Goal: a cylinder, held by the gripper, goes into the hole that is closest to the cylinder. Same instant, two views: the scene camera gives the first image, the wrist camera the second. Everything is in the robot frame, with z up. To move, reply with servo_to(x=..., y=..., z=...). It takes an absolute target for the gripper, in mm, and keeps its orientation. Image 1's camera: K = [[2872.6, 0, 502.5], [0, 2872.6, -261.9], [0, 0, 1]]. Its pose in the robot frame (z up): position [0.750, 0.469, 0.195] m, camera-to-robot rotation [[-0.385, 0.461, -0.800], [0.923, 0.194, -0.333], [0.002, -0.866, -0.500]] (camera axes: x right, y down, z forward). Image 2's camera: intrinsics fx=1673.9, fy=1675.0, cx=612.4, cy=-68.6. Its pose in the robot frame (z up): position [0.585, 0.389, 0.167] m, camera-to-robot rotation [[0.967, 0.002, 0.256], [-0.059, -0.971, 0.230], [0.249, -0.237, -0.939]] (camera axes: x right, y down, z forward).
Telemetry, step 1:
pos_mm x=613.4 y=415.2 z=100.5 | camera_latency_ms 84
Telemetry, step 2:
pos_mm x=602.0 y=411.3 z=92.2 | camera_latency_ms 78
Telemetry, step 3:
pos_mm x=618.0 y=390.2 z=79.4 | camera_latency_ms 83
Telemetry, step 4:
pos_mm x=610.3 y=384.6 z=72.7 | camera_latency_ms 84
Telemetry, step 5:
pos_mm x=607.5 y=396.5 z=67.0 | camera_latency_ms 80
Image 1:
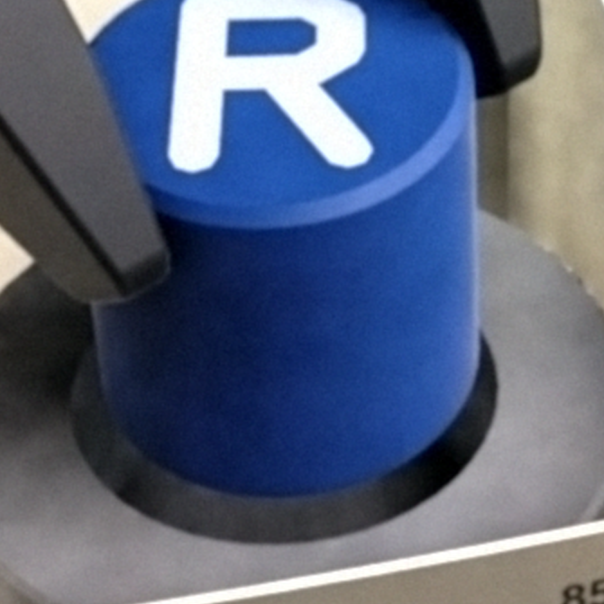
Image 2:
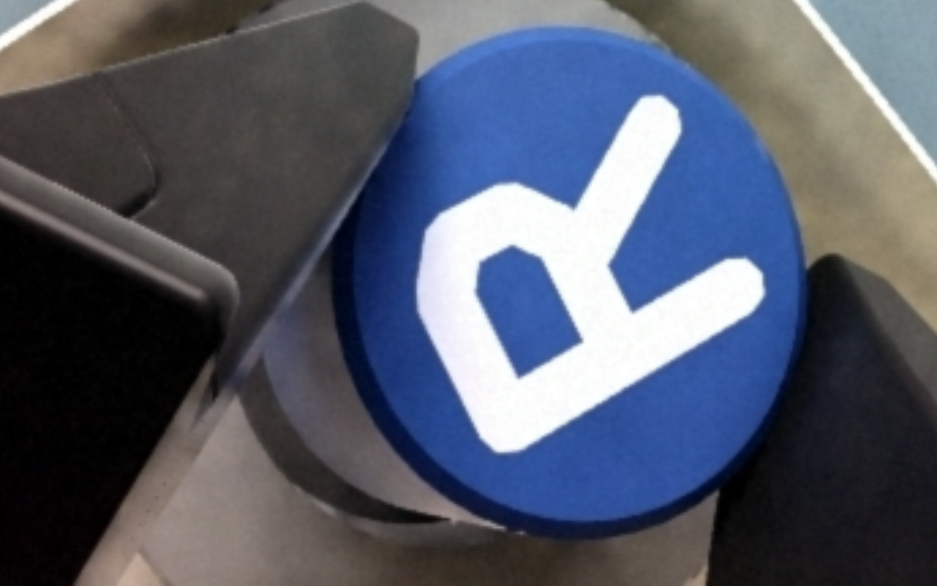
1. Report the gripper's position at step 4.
x=610.3 y=384.6 z=72.7

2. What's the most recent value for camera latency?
80 ms

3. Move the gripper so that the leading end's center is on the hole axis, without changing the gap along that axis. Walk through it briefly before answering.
Now at x=607.5 y=396.5 z=67.0
Move by x=0.2 y=-0.4 z=0.0
x: 607.5 + 0.2 = 607.7
y: 396.5 - 0.4 = 396.1
z: 67.0 + 0.0 = 67.0
Answer: servo_to(x=607.7, y=396.1, z=67.0)
